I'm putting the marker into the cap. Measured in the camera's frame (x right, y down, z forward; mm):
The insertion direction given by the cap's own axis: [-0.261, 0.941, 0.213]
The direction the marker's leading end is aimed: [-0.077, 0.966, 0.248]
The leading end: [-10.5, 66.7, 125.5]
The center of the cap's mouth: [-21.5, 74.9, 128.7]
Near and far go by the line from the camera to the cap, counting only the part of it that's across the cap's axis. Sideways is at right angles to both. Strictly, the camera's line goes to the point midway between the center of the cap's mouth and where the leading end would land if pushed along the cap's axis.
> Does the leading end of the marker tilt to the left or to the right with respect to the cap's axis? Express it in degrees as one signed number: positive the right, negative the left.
11
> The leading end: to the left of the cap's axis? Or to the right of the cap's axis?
right
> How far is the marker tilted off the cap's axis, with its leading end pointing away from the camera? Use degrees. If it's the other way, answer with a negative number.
3
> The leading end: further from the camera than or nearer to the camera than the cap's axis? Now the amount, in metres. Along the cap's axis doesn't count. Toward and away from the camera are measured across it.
nearer, 0.0005 m
